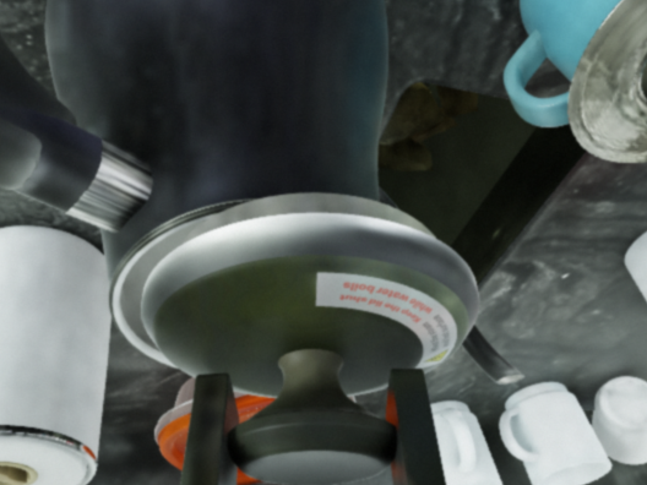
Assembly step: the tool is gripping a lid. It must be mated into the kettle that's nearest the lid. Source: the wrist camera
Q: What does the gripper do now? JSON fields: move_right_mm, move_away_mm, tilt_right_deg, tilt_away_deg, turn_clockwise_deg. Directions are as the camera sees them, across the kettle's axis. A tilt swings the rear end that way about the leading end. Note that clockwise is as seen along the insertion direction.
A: {"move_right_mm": -15.9, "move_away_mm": 18.9, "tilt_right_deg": 8, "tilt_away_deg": -7, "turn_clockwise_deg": 0}
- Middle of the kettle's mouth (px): (254, 305)
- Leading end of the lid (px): (308, 277)
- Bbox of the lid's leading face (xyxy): [173, 191, 443, 336]
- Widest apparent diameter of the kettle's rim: 262 px
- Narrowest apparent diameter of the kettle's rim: 157 px
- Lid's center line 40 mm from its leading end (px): (312, 433)
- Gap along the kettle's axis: 8.0 mm
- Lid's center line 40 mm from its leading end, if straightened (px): (338, 422)
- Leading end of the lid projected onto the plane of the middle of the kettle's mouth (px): (303, 254)
